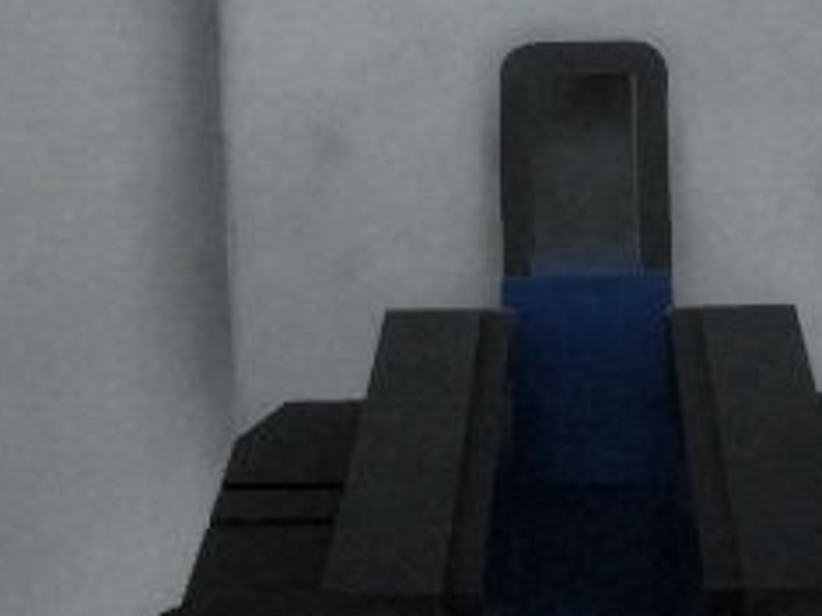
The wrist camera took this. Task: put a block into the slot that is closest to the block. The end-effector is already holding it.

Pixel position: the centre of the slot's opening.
x=586, y=208

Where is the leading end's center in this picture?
x=592, y=394

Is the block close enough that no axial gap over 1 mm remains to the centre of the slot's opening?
No

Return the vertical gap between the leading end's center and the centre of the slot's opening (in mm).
32.8

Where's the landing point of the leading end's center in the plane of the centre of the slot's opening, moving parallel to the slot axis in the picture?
x=581, y=243

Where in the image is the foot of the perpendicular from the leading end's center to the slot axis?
x=597, y=353

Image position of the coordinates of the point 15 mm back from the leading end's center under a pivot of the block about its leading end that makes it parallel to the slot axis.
x=598, y=484

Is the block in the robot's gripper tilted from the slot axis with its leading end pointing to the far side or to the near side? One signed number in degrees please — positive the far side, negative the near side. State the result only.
-1

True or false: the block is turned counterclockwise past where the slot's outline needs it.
True

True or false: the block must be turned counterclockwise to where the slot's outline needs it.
False

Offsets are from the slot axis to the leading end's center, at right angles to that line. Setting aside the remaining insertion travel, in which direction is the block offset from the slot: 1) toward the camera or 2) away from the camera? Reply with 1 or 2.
2

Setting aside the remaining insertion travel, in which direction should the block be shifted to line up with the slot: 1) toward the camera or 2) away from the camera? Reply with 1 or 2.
1

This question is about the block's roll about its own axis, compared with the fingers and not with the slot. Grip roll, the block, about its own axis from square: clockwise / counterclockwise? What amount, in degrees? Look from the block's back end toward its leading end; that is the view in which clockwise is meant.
2° counterclockwise

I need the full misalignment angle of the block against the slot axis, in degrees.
1
